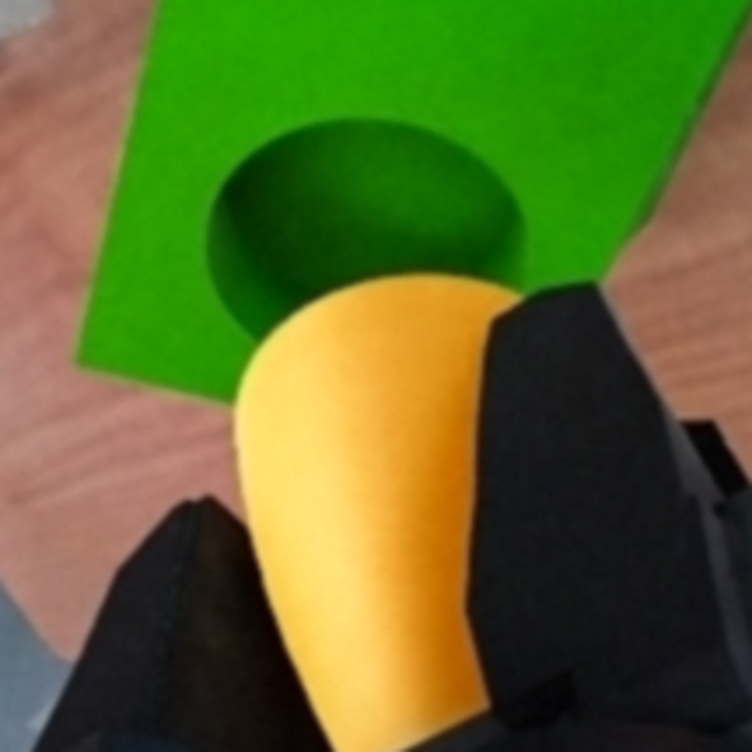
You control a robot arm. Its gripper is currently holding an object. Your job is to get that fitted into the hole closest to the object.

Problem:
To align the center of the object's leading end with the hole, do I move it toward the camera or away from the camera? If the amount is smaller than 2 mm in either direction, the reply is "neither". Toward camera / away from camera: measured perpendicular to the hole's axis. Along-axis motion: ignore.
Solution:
Away
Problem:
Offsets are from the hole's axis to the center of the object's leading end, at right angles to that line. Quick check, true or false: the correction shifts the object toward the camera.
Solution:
False
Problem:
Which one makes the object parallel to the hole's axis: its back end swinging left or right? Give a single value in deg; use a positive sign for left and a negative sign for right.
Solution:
6
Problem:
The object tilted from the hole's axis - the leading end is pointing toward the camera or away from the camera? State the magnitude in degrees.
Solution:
0°
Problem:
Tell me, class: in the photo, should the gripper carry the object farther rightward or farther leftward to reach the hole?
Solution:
It should carry it farther leftward.
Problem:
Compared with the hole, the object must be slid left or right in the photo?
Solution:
Left
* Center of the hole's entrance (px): (367,257)
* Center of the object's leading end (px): (415,409)
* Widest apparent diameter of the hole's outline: 325 px
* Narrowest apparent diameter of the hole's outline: 259 px
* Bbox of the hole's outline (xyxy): [205, 119, 529, 378]
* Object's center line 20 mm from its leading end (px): (433,566)
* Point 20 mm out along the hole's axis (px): (358,375)
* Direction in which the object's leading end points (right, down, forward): [-0.06, -0.67, 0.74]
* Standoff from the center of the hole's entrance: 27.6 mm
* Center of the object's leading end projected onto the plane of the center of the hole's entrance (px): (420,240)
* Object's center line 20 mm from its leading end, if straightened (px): (410,565)
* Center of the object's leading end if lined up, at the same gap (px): (355,426)
